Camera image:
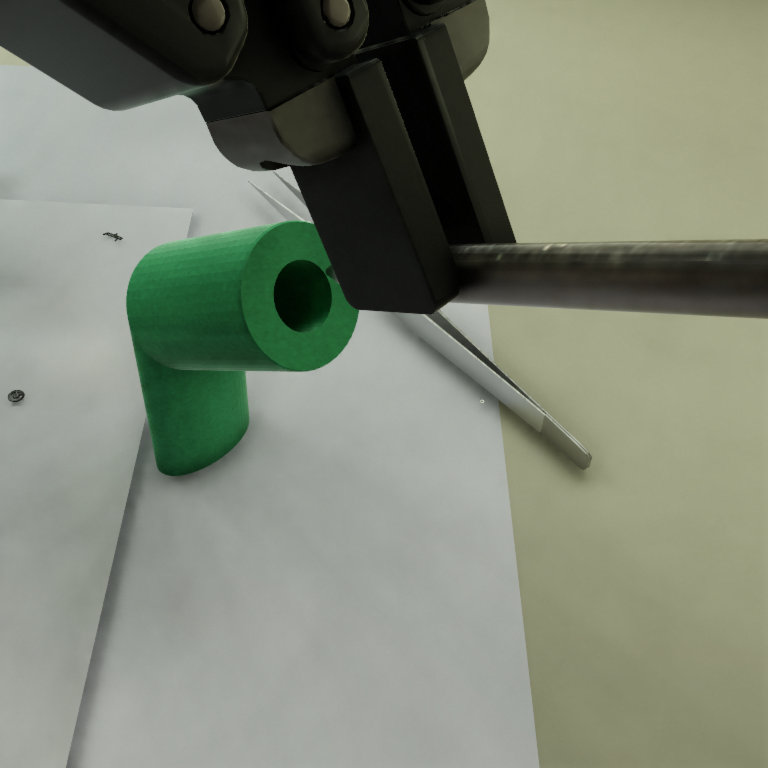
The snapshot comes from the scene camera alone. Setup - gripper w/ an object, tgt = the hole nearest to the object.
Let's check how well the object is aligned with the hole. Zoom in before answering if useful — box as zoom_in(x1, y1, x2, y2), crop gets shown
zoom_in(170, 170, 370, 370)
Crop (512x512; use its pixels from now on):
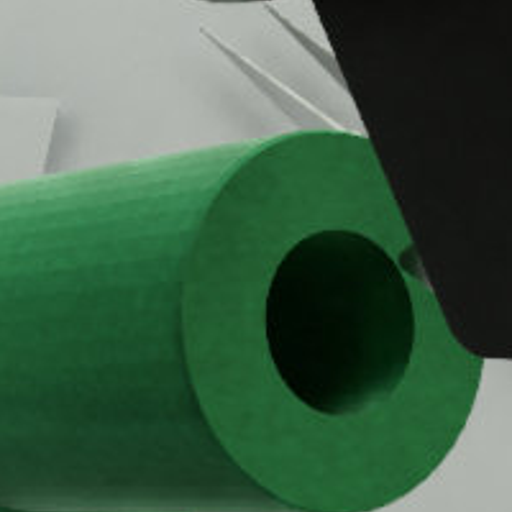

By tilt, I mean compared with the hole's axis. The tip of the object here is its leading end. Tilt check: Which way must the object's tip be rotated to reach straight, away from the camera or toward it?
The tip must be rotated 4° toward the camera.

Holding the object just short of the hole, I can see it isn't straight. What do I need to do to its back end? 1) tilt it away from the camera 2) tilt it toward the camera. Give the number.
1

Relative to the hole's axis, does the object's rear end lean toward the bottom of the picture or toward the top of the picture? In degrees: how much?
down, 4°

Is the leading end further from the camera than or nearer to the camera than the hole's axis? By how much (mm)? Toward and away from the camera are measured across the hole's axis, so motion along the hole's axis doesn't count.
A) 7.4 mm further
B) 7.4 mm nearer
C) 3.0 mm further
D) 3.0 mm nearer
D

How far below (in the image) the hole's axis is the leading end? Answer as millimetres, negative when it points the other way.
-4.3

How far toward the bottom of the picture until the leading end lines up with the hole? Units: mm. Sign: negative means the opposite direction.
4.3

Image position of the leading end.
(405, 259)

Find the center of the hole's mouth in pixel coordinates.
(341, 323)

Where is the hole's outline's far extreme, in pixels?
(413, 315)

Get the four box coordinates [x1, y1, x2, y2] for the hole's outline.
[265, 229, 413, 415]

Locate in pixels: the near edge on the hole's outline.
(265, 330)

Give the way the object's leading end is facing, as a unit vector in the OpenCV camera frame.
[-0.63, -0.10, 0.77]

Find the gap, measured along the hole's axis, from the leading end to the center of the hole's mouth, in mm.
12.3 mm

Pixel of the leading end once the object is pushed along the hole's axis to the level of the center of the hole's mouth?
(304, 270)
